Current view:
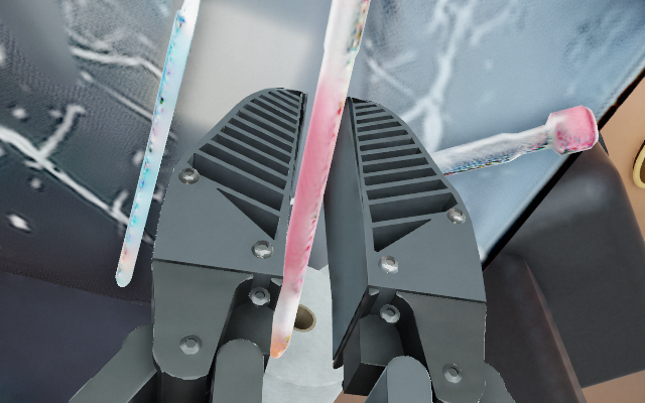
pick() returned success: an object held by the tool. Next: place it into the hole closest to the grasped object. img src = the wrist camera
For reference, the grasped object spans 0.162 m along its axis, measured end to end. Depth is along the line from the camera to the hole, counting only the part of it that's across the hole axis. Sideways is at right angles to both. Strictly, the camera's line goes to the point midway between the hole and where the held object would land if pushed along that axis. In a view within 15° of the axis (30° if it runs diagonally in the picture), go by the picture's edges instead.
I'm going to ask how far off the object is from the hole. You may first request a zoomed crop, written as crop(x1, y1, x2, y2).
crop(220, 253, 370, 403)
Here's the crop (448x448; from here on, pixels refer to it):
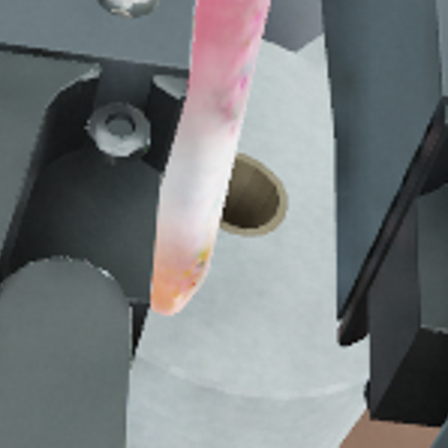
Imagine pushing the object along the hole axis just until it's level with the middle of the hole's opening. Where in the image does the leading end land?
(151,325)
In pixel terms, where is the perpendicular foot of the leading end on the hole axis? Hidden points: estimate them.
(253,168)
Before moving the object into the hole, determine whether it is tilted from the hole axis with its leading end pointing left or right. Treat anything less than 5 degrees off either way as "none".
Right
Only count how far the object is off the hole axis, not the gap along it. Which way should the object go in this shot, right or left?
It should go right.
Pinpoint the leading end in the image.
(165,300)
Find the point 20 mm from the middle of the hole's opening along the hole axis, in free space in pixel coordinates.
(300,83)
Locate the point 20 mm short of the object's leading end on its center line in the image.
(196,154)
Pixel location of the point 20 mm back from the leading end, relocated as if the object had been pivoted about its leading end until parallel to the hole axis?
(228,185)
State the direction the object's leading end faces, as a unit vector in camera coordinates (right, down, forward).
[-0.19, 0.85, 0.49]
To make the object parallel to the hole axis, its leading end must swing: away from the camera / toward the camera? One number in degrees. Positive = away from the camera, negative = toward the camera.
5.5
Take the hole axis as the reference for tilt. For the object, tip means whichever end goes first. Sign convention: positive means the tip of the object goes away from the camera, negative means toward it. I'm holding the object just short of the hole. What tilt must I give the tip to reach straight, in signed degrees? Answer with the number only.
5.5
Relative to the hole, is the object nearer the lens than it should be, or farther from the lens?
Nearer
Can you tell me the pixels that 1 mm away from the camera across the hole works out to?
6.4
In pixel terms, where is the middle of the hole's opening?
(239,192)
